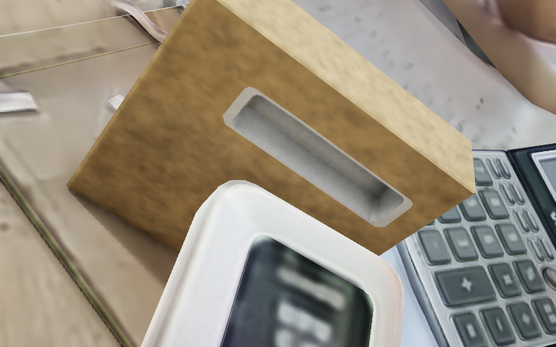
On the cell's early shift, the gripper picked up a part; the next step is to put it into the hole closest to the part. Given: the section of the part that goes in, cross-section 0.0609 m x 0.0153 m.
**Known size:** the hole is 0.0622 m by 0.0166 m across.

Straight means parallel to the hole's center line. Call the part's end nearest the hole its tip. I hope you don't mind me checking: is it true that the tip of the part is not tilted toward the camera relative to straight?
No

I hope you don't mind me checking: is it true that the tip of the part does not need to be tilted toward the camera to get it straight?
Yes

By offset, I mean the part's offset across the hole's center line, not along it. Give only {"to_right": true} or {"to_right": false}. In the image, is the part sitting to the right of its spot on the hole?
{"to_right": true}

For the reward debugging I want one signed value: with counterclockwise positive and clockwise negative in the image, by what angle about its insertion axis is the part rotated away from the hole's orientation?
2°

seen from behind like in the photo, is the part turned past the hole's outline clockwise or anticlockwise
anticlockwise

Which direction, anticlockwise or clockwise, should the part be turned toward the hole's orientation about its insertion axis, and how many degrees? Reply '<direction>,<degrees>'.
clockwise,2

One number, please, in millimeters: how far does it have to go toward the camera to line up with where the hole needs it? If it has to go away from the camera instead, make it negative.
-5 mm

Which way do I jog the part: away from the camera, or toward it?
away

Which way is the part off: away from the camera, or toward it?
toward
